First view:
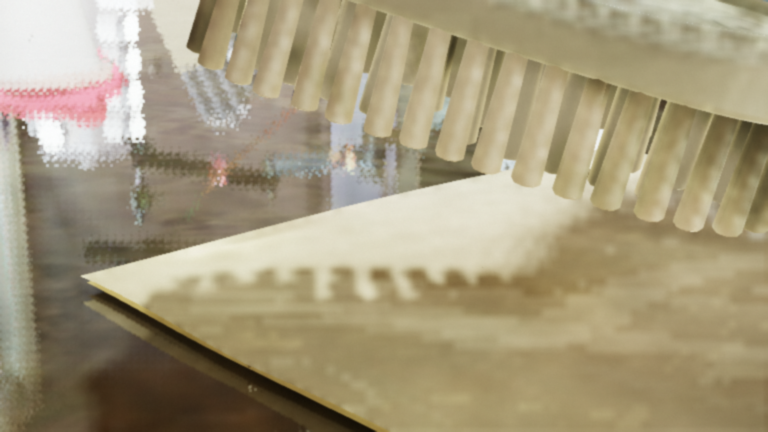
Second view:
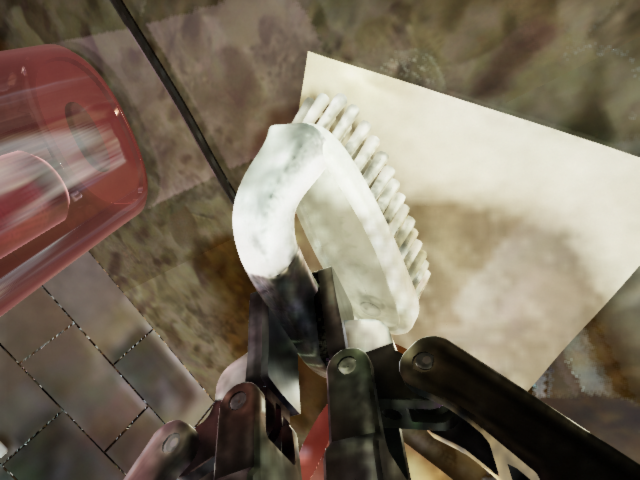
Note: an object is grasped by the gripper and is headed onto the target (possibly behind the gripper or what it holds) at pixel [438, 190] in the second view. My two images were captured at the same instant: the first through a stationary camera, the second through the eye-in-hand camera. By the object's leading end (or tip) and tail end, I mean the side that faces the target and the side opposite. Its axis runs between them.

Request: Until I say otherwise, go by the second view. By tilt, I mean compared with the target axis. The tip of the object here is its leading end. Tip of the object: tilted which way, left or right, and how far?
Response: 5.0° to the right

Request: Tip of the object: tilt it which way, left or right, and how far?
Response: 5.0° to the left

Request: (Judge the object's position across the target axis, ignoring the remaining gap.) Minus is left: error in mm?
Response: -22.6 mm

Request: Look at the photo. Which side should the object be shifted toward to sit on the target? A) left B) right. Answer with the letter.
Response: B

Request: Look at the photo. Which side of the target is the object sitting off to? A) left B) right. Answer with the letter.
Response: A

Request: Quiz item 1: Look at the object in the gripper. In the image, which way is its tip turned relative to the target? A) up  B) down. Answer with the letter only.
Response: A
